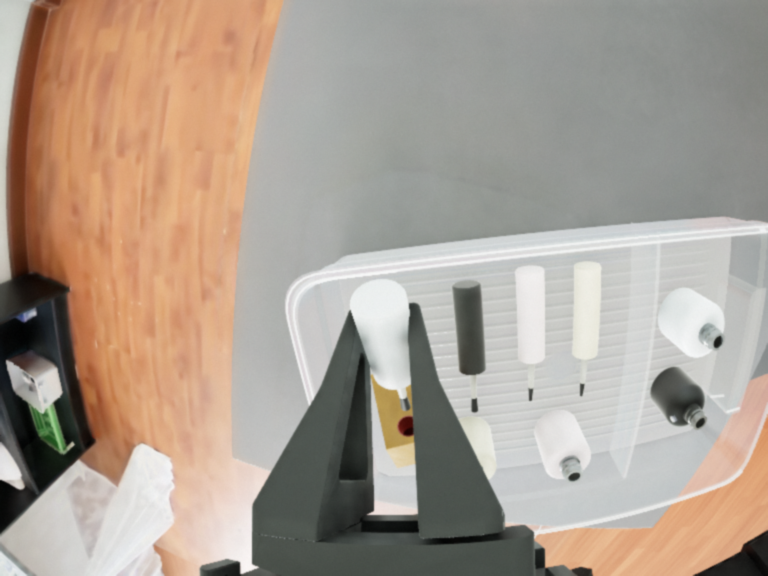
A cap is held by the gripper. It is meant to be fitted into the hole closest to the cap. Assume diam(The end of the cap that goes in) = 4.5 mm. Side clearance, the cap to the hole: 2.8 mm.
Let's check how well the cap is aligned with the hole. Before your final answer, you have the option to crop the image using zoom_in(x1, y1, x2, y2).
zoom_in(360, 350, 460, 450)
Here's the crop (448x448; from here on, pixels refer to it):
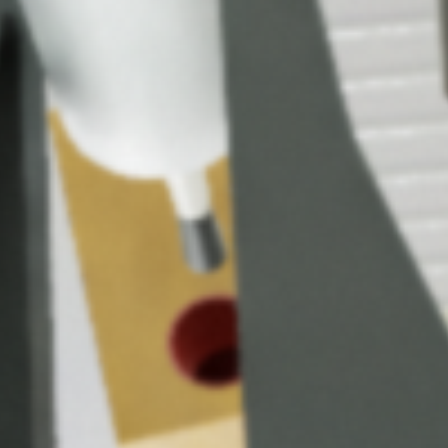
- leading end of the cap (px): (205, 254)
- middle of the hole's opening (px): (217, 340)
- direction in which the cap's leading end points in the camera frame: [0.17, 0.71, 0.68]
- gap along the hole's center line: 17.5 mm
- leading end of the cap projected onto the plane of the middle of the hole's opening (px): (226, 316)
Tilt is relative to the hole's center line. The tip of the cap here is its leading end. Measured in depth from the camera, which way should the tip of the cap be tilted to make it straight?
Away from the camera
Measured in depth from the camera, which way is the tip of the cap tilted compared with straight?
Toward the camera
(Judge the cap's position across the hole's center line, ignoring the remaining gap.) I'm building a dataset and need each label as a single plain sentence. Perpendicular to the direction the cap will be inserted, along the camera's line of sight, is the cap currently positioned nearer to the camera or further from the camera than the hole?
It is positioned further from the camera.
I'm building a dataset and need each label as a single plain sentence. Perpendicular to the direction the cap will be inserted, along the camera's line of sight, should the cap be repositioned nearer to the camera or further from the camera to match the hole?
It should be repositioned nearer to the camera.
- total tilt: 5°
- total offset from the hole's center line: 3.0 mm
